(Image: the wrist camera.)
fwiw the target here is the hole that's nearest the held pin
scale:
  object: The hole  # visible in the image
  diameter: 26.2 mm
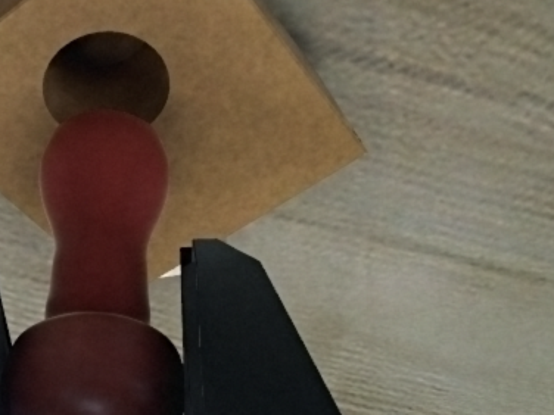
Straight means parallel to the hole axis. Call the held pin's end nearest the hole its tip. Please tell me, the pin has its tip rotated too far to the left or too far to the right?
Too far to the right.
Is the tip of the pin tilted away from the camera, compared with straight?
No
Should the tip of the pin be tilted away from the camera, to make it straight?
Yes
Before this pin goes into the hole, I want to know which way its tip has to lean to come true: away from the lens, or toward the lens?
Away from the lens
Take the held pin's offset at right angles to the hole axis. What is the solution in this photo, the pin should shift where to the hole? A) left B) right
B
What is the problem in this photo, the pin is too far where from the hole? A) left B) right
A
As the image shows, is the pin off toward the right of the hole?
No
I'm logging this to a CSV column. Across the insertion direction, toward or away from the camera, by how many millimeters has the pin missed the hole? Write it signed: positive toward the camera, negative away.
-9.1
